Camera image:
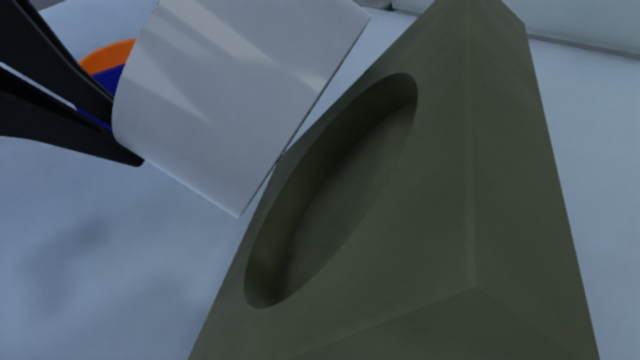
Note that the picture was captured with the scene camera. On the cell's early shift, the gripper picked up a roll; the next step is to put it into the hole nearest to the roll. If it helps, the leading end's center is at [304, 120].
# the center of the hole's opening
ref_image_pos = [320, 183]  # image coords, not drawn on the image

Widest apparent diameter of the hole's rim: 281 px
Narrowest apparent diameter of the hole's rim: 84 px
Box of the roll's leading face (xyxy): [239, 15, 373, 219]
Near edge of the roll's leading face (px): [307, 114]
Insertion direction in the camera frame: [0.79, 0.55, 0.28]
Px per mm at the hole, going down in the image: 3.2
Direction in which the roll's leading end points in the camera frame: [0.83, 0.55, 0.10]
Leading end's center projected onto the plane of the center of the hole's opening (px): [329, 138]
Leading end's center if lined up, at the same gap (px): [290, 162]
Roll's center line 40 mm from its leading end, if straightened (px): [207, 49]

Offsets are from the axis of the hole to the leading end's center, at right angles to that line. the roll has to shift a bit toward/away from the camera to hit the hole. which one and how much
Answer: toward, 22.9 mm

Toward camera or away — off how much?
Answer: 22.9 mm away from the camera.

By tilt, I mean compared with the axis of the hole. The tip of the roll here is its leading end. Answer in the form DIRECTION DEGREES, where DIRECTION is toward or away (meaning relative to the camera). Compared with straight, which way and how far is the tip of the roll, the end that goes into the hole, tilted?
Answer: toward 10

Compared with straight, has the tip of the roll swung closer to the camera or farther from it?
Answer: closer
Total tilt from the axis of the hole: 11°
